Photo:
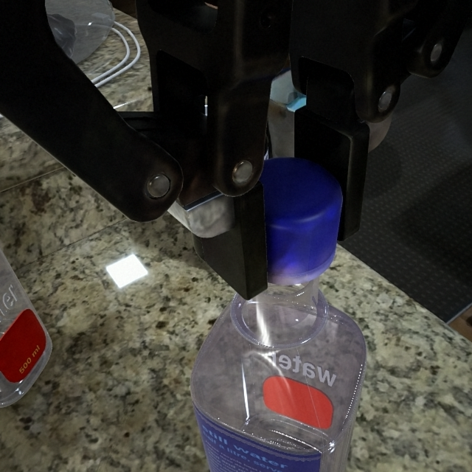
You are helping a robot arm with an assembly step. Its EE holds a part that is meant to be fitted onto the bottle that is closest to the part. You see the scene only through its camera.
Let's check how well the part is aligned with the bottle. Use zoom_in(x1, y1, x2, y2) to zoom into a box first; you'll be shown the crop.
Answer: zoom_in(200, 150, 400, 350)
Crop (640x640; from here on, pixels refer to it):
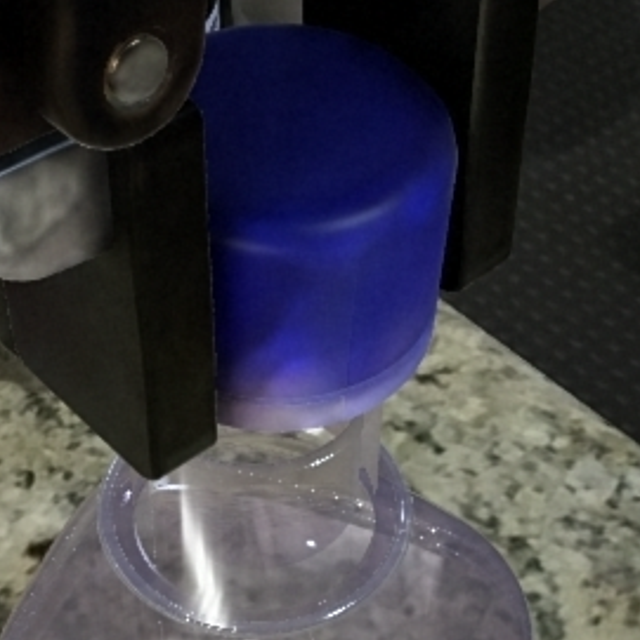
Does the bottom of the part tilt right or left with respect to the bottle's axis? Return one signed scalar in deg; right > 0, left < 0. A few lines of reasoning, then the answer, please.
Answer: Bottom at (269, 305)
20 mm back along its center line: (277, 146)
If it were straight, that would be at (268, 136)
The difference has a component of 8.6 px right
At about 11.81 px/mm, that's 8.6 / 11.81 = 0.7 mm
Its top leans asin(0.7 / 20) = 2° that way, so its bottom points left
=> -2
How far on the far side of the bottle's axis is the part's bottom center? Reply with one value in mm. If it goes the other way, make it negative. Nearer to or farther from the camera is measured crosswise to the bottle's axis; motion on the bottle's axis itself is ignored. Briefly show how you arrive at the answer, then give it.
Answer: Bottom at (269, 305), bottle at (251, 378)
Gap along the axis ≈ 7.3 mm
Pushed straight on, it lands at (269, 359)
Its miss has a component of 18.5 px away from the camera
Scale that way ≈ 7.38 px/mm
Offset = 18.5 / 7.38 = 2.5 mm
=> 2.5
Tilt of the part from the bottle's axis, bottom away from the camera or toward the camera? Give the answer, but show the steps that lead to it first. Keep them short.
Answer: If it were straight, the part would be seen about 47° from end-on
It's seen about 43° from end-on
Its top leans 47 - 43 = 4° toward the camera, so its bottom points away from the camera
=> away
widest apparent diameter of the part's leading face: 326 px
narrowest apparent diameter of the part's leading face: 237 px
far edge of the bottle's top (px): (251, 288)
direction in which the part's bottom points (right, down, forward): [0.04, 0.69, 0.72]
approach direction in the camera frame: [0.07, 0.74, 0.67]
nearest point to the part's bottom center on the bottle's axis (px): (251, 324)
